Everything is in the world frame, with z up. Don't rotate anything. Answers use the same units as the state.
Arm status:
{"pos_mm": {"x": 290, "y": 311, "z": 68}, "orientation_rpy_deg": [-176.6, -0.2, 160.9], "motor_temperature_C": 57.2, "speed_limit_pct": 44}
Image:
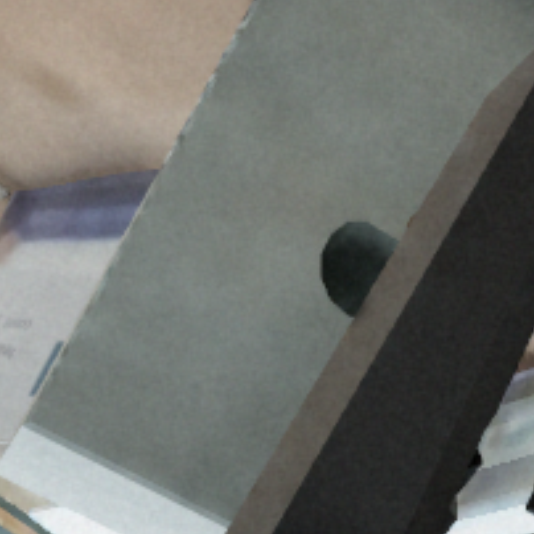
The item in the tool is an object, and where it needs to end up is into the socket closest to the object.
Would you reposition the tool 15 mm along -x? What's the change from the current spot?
{"x": -15, "y": 0, "z": 0}
